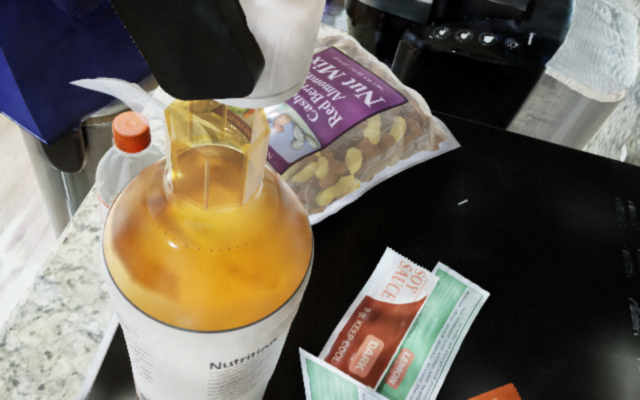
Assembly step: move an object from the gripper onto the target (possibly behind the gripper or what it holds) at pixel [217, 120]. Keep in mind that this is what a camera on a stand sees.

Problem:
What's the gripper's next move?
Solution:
Swing the object's back end 3 degrees away from the viewer, pivoting on its lower end. Move the object 5.0 mm to the left and 7.4 mm toward the viewer. Then slide it straight on.
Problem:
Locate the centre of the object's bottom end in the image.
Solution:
[244, 57]
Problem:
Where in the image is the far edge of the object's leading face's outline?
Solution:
[247, 13]
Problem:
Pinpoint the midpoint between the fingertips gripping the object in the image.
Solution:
[255, 42]
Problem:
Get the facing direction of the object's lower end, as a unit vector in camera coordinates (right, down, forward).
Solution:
[-0.20, 0.54, 0.82]
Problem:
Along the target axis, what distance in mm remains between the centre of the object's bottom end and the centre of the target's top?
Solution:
13.7 mm
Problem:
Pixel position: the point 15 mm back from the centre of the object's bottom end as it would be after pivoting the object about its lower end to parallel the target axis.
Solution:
[250, 3]
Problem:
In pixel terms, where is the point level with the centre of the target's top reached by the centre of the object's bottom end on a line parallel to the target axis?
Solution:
[240, 100]
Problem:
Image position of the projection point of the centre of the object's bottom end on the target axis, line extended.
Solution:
[220, 77]
